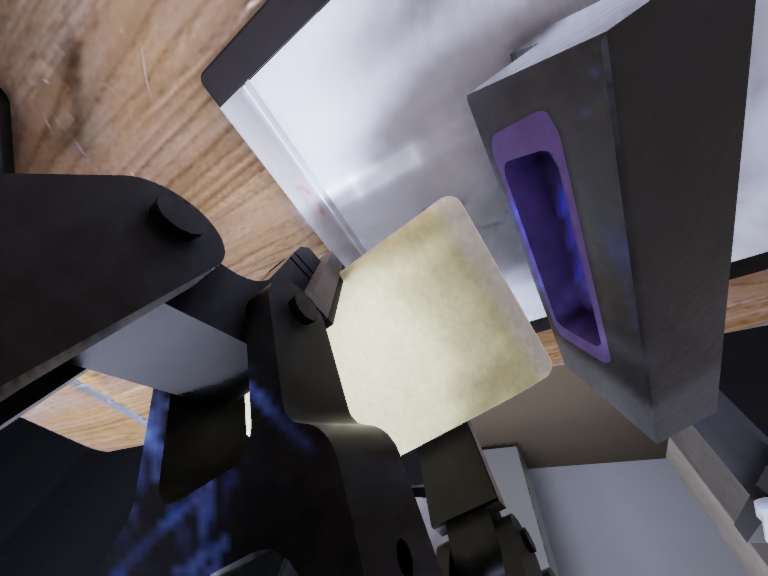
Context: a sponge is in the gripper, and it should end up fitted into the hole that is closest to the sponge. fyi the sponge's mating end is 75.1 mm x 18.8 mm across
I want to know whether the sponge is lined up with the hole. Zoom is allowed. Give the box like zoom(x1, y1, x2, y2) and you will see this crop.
zoom(250, 0, 710, 460)
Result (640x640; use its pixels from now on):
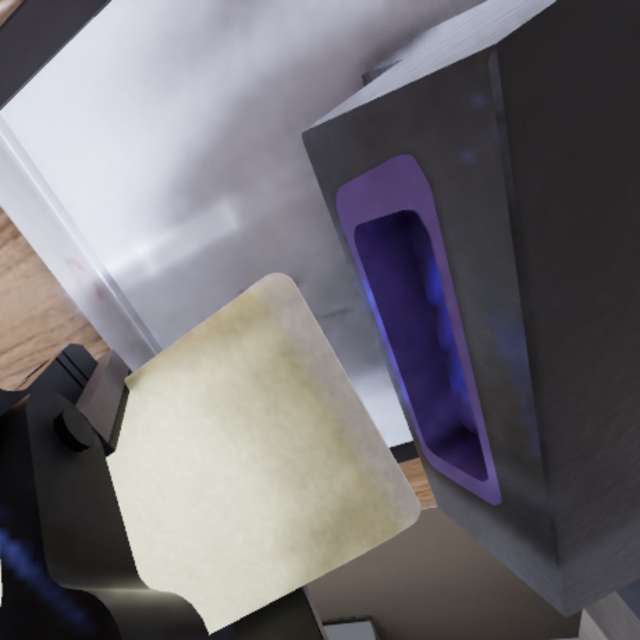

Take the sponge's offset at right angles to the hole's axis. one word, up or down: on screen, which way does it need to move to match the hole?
down

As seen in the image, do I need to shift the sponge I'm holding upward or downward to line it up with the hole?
downward

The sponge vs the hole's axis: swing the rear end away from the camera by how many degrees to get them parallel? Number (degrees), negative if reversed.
-4

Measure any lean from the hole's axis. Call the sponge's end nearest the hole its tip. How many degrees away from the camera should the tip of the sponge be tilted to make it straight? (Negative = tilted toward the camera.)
4°

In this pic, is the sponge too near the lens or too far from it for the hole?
Too near

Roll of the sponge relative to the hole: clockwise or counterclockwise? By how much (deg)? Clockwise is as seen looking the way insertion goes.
7 deg counterclockwise
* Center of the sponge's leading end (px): (356, 401)
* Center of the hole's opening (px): (425, 367)
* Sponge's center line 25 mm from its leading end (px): (265, 459)
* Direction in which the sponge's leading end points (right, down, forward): [0.81, -0.56, -0.16]
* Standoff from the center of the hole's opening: 19 mm
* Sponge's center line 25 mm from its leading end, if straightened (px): (264, 459)
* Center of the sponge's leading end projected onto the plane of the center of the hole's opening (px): (430, 353)
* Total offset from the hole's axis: 6 mm
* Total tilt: 4 deg
